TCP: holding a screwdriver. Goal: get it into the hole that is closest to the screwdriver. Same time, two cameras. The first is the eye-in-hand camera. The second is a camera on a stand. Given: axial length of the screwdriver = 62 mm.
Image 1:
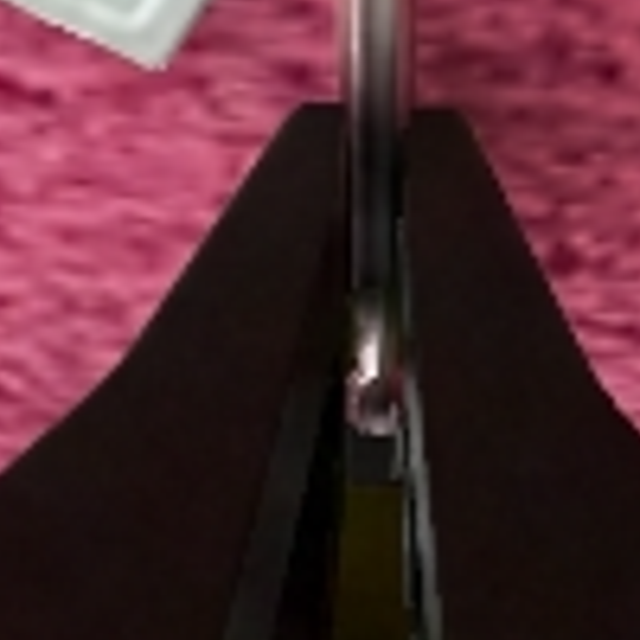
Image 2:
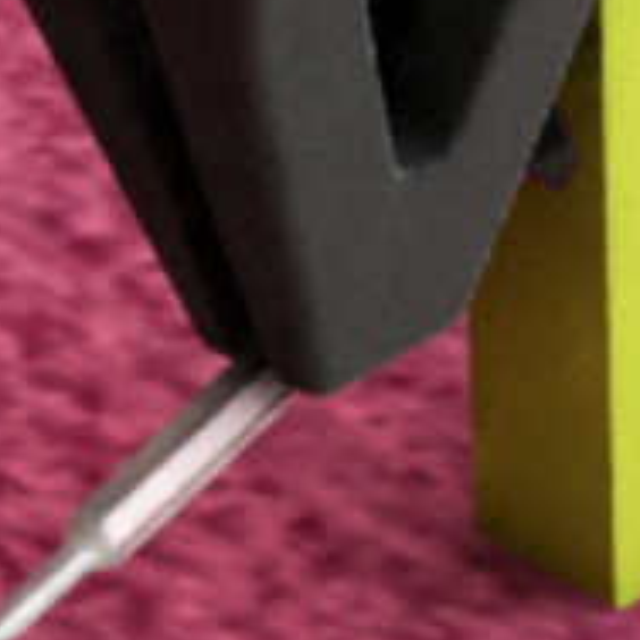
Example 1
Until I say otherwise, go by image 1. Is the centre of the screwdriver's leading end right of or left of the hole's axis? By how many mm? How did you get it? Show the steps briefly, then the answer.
Leading end at (378, 421), hole at (373, 449)
Gap along the axis ≈ 3.3 mm
Pushed straight in, it lands at (375, 452)
Its miss has a component of 1.7 px right
Scale that way ≈ 15.47 px/mm
Offset = 1.7 / 15.47 = 0.1 mm
So: Right, 0.1 mm
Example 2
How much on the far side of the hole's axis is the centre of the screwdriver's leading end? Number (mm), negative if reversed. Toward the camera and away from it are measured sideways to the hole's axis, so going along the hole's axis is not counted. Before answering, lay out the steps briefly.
Image 1: leading end at (378, 421), hole at (373, 449)
Image 2: leading end at (502, 156), hole at (540, 140)
Let g be the gap along the axis, d the offset away from image 1's camera, and s the offset to the right in image 1
s ≈ 0.1 mm
In image 1 it looks 1.9 mm out along the axis: 0.63 g + 0.77 d = 1.9
In image 2 it looks -0.2 mm across the axis (down is positive): 0.74 d - 0.67 s = -0.2
Solving: g = 3.2 mm, d = -0.2 mm
So: -0.2
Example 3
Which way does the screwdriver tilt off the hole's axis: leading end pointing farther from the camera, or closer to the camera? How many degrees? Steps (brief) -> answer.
If it were straight, the screwdriver would be seen about 40° from end-on
It's seen about 54° from end-on
Its tail end leans 54 - 40 = 14° farther from the camera, so its leading end points closer to the camera
So: Closer, 14°
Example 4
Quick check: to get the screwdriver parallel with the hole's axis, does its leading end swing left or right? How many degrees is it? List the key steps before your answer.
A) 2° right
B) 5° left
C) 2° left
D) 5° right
Leading end at (378, 421)
20 mm back along its center line: (376, 154)
If it were straight, that would be at (400, 201)
The difference has a component of 29.3 px left
At about 17.21 px/mm, that's 29.3 / 17.21 = 1.7 mm
Its tail end leans asin(1.7 / 20) = 5° that way, so its leading end points right
So: B
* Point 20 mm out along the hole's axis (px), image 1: (395, 239)
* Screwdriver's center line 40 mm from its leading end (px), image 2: (92, 544)
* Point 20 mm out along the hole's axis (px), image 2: (314, 261)
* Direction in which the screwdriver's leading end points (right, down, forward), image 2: [0.66, -0.60, 0.45]
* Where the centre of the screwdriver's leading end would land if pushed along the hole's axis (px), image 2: (539, 137)
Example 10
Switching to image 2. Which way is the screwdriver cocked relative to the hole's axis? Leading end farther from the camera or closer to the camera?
Closer
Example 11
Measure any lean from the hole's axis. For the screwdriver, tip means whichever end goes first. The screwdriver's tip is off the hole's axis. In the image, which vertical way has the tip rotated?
Up
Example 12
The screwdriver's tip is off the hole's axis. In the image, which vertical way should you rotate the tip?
Down
